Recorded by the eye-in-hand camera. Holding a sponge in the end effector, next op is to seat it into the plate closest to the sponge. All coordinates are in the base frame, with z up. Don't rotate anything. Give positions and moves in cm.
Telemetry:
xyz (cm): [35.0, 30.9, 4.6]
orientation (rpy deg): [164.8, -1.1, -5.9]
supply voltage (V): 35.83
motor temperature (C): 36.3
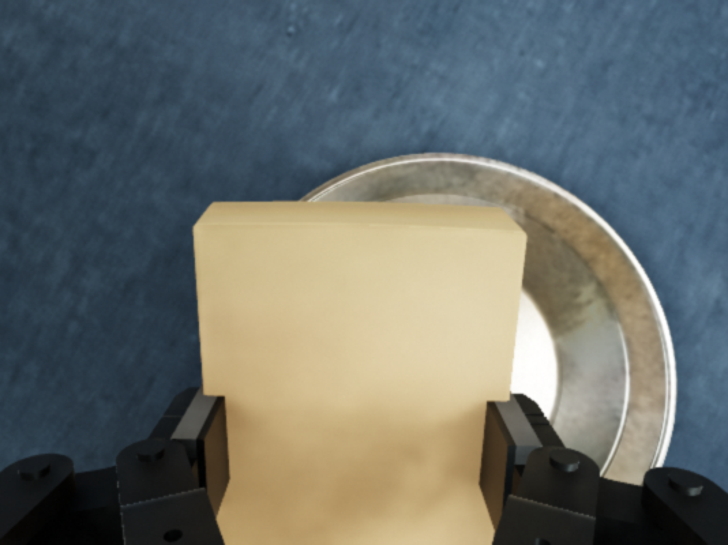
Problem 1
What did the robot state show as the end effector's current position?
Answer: [35.0, 30.9, 4.6]
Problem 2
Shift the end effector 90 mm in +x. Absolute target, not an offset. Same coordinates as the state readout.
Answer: [44.0, 30.9, 4.6]
